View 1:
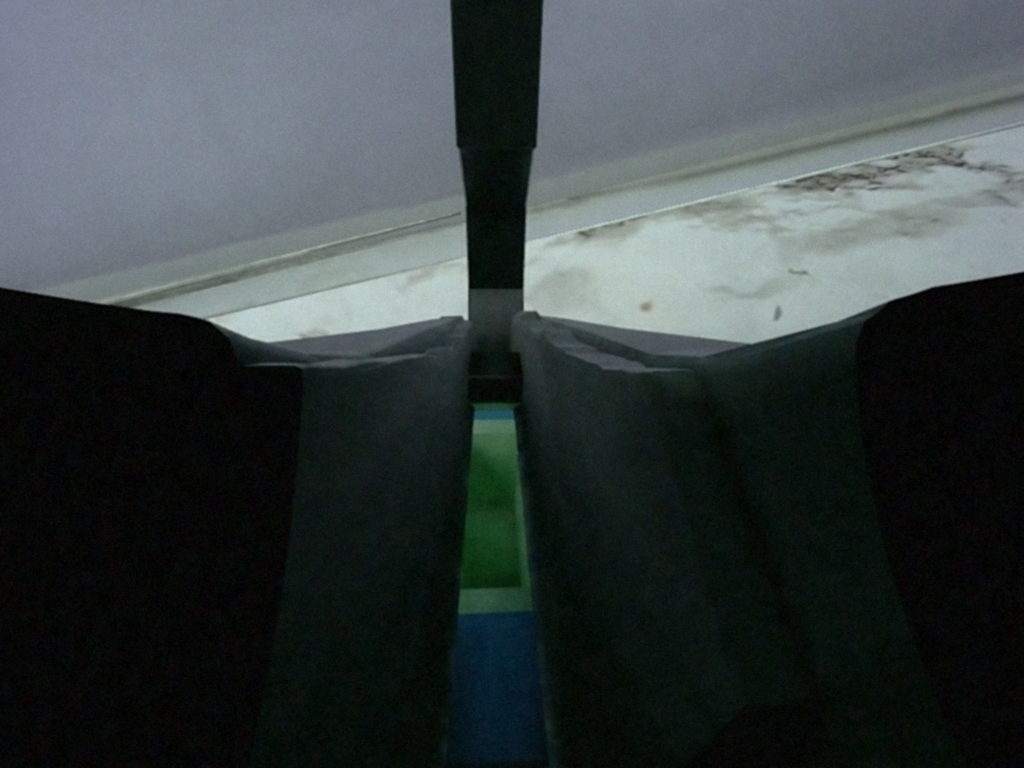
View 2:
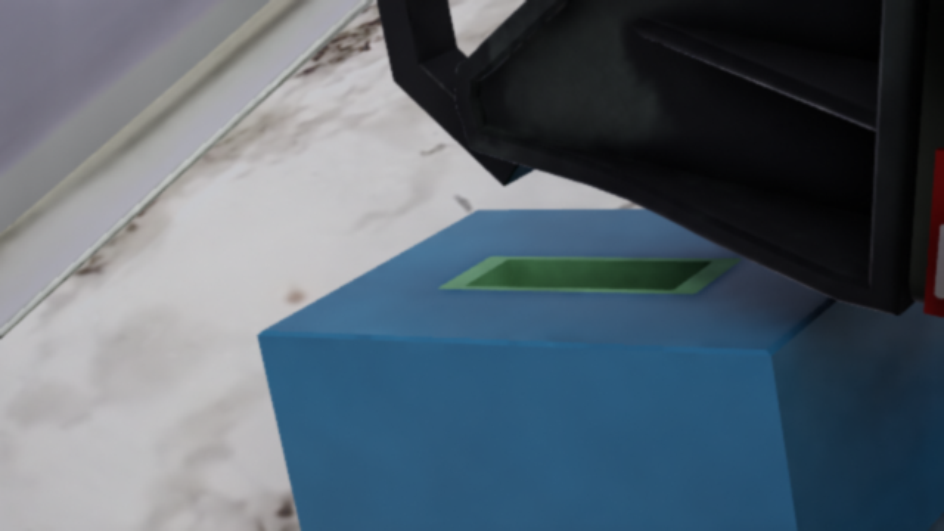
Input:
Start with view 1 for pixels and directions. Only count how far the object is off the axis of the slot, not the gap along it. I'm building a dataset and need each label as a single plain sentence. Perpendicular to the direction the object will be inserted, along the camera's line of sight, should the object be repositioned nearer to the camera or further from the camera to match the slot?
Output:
It should be repositioned nearer to the camera.

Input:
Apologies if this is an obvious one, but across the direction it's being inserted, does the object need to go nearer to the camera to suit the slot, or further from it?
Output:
nearer

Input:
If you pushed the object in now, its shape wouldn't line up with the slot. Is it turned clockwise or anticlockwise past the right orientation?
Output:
It's turned clockwise past it.

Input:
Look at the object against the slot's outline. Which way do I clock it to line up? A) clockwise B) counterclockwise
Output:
B
